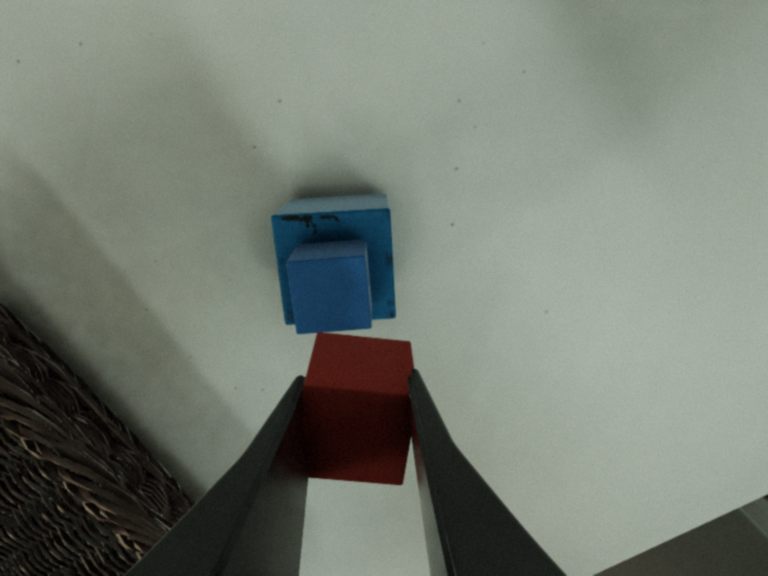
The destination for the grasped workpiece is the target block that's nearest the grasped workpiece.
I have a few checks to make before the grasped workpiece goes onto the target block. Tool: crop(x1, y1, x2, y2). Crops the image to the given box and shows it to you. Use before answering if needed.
crop(210, 260, 470, 520)
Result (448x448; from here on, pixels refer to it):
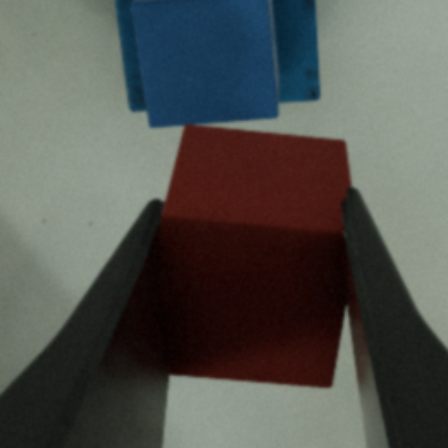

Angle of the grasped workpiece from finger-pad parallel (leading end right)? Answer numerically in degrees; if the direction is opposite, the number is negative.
0

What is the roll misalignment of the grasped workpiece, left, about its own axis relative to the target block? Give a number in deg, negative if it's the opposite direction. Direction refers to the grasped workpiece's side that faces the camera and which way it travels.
-11

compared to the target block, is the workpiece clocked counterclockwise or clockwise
clockwise

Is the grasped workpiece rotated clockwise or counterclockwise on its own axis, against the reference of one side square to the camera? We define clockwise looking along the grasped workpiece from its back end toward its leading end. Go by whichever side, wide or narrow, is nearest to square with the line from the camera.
clockwise

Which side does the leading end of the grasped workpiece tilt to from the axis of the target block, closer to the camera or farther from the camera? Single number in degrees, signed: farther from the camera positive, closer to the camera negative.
-4

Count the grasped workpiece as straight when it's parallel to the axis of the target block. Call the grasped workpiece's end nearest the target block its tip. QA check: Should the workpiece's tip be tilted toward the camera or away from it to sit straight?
The tip should be tilted 4° away from the camera.

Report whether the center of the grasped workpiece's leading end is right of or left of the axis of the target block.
right

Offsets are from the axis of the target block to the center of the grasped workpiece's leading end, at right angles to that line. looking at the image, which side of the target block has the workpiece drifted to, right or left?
right

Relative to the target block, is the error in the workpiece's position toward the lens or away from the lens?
Away from the lens

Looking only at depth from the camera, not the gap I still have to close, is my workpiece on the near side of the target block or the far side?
It's on the far side.

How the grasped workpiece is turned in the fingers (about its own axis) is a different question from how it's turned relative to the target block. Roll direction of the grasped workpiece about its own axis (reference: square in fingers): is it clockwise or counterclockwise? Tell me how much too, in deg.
clockwise, 10°
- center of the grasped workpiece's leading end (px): (257, 201)
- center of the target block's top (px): (206, 62)
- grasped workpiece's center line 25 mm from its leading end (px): (251, 291)
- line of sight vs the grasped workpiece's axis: 33°
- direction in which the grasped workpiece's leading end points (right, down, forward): [-0.01, -0.38, 0.93]
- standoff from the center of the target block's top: 37.5 mm
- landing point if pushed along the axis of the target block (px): (263, 120)
